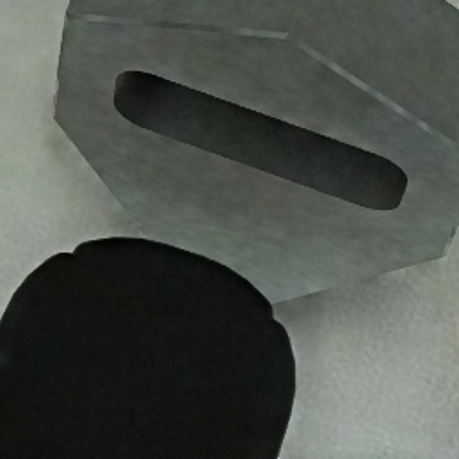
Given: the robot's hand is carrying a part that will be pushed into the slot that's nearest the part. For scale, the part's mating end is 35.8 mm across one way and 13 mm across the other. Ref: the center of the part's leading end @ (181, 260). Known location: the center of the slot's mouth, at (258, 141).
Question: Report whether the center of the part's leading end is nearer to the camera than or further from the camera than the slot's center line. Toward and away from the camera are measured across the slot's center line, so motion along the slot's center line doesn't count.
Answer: further

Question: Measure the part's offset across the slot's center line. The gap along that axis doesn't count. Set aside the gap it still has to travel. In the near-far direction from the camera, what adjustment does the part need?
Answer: Move it nearer the camera.

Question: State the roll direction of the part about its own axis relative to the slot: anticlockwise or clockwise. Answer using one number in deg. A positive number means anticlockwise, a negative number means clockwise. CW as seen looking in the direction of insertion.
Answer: 1
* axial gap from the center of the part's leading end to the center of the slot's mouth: 17.9 mm
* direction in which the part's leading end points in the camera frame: [0.29, -0.82, 0.50]

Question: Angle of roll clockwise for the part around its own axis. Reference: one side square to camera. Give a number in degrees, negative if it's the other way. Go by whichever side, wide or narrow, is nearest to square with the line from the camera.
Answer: -2

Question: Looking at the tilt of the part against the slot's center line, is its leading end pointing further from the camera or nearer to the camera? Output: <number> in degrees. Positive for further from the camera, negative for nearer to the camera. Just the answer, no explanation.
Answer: 4
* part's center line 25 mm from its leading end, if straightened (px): (115, 433)
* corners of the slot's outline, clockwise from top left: (119, 62), (413, 167), (394, 218), (110, 116)
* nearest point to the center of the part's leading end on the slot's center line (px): (213, 261)
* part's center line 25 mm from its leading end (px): (123, 431)

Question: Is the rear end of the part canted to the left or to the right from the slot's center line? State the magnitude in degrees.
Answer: right, 2 degrees

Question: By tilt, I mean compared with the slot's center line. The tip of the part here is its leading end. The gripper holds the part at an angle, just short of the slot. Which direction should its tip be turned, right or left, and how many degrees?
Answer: Right, 2 degrees
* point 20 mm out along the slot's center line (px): (208, 275)

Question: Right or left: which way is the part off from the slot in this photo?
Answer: It's off to the left.

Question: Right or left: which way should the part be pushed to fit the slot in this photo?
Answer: It should be pushed to the right.
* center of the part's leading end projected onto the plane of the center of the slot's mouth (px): (226, 141)
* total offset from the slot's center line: 5.5 mm
